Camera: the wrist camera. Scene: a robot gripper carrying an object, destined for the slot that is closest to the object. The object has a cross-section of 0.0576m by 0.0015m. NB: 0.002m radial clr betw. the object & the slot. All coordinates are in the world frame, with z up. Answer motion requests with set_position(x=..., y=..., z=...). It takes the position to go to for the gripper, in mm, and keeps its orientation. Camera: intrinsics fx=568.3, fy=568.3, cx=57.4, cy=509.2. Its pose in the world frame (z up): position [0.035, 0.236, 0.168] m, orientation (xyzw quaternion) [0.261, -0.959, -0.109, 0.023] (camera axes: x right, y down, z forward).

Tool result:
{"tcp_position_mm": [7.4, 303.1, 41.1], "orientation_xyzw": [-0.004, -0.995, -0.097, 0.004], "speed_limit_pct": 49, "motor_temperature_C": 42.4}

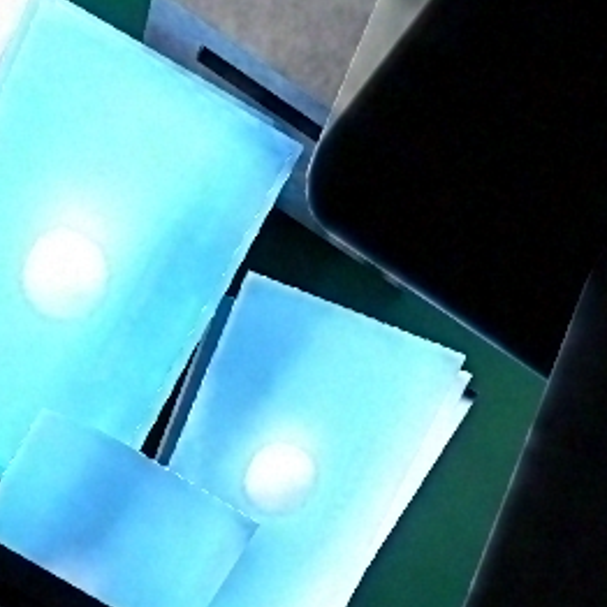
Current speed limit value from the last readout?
49%
